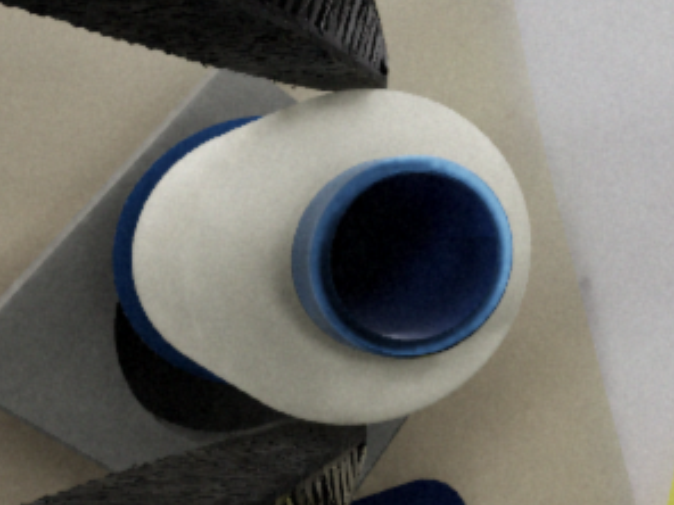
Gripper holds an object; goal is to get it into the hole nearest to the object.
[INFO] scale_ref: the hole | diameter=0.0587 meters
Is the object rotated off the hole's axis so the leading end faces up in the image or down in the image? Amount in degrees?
0°

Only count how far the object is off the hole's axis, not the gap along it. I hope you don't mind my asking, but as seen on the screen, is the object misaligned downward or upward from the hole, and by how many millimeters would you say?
Upward, 14.5 mm

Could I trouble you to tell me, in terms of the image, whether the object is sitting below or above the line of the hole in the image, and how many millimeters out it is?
Above, 14.5 mm

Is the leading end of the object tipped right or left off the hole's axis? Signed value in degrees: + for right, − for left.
1

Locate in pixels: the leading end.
[264, 248]

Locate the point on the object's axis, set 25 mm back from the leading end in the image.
[287, 248]

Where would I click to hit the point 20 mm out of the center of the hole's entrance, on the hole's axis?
[286, 318]

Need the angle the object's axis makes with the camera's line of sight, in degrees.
10

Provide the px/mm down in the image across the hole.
4.6

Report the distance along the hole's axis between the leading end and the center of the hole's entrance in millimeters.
Hard to tell when looking along the axis: roughly 0 to 13 mm. A side view would settle it.

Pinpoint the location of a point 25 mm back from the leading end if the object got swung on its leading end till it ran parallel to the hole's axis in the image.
[290, 249]

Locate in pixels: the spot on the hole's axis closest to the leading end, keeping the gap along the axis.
[272, 315]

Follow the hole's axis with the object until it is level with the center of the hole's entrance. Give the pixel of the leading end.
[257, 247]

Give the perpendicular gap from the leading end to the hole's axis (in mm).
14.7
